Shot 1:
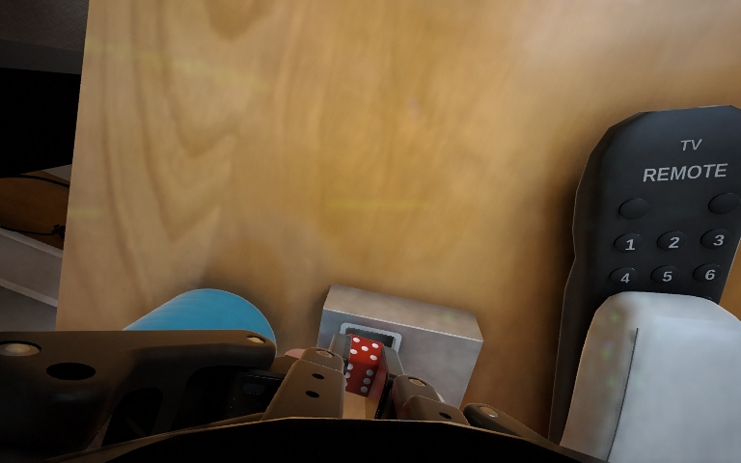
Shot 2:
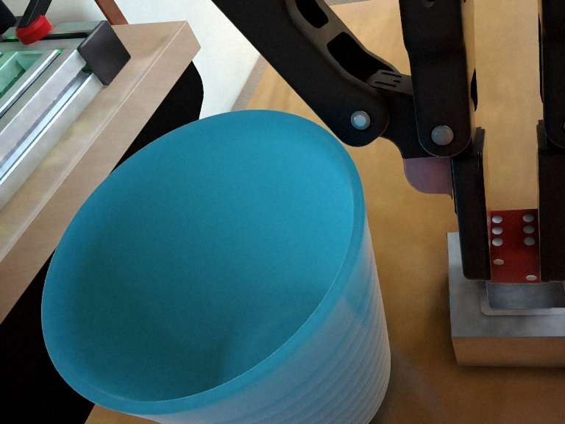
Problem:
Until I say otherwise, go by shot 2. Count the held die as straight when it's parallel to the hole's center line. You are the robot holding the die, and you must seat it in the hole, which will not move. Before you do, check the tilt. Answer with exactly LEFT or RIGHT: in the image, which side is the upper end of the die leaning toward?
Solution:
LEFT
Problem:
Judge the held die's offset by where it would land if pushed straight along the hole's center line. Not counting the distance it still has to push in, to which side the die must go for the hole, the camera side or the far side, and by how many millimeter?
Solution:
To the camera side, 2.0 mm.
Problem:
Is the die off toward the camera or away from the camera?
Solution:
away from the camera
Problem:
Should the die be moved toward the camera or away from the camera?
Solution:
toward the camera
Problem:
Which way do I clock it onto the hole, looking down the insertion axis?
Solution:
Counterclockwise
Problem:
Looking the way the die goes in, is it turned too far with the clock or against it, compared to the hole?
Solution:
With it
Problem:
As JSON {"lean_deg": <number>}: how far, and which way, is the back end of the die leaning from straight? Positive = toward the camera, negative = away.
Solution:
{"lean_deg": -3.1}
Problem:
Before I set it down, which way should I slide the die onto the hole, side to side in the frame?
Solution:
Right
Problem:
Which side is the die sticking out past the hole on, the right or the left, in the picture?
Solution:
left
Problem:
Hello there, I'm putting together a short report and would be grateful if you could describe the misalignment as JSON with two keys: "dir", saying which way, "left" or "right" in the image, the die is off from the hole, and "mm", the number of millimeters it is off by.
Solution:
{"dir": "left", "mm": 2.3}
